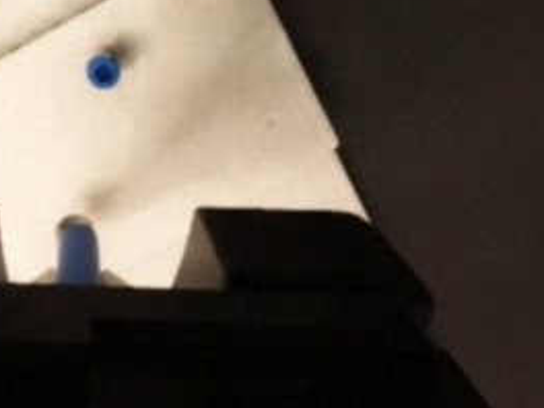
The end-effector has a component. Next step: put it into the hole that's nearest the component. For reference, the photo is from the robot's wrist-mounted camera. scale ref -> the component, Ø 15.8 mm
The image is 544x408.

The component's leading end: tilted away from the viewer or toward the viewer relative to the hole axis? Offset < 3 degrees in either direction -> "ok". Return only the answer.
ok
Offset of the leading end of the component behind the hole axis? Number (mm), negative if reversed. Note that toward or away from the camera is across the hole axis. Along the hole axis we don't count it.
-4.9
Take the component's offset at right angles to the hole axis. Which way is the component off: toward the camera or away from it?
Toward the camera, 4.9 mm.
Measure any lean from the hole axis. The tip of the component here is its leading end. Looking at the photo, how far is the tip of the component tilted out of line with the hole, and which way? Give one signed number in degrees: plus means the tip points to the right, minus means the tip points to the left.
4°
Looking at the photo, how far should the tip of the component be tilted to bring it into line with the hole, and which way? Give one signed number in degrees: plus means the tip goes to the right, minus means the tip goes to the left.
-4°
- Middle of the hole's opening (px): (75, 233)
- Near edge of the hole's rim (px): (73, 214)
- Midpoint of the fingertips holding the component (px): (76, 280)
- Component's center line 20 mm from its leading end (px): (78, 275)
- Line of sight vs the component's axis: 32 degrees
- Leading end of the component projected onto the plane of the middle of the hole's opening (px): (75, 222)
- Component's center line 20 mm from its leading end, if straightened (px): (82, 275)
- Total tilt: 4 degrees
